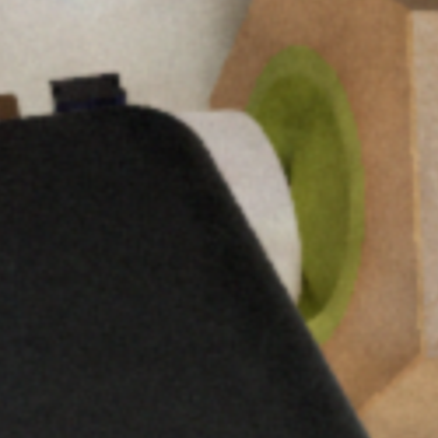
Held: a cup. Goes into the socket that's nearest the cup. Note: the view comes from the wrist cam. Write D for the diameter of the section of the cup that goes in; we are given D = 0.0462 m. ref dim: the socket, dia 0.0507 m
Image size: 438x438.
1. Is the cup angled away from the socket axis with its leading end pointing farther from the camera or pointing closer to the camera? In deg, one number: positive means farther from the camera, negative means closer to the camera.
-2
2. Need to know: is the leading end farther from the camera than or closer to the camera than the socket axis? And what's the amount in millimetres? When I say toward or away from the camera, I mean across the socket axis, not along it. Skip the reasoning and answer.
3.1 mm closer
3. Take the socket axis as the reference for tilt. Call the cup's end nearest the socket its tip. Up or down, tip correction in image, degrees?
Down 10°
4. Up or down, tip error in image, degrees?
Up 10°
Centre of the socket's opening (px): [290, 198]
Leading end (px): [254, 219]
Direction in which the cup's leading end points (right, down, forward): [0.96, -0.19, 0.21]
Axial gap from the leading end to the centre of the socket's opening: 9.1 mm
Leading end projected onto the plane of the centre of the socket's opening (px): [297, 218]
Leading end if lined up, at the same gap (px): [248, 199]
